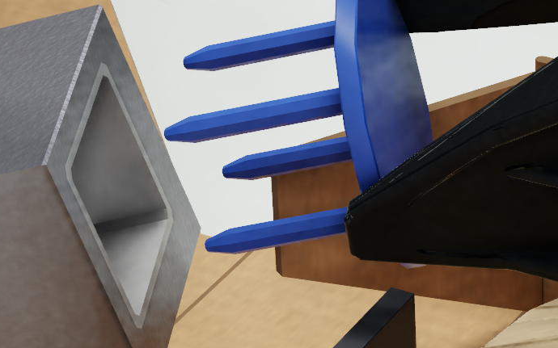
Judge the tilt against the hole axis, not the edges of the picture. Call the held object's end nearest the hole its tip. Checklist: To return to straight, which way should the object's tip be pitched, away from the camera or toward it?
The tip should be pitched 3.5° away from the camera.

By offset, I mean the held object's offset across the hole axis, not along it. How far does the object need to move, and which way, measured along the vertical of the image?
4 mm toward the bottom

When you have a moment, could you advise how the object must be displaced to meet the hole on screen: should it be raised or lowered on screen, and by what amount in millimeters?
Lowered, 4 mm

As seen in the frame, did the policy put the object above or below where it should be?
Above

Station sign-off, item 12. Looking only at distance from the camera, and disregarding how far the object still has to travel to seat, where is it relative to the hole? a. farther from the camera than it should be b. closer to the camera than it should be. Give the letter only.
b

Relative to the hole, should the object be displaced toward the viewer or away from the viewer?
Away from the viewer

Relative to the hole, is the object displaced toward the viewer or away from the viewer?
Toward the viewer

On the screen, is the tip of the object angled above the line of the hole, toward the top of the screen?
Yes
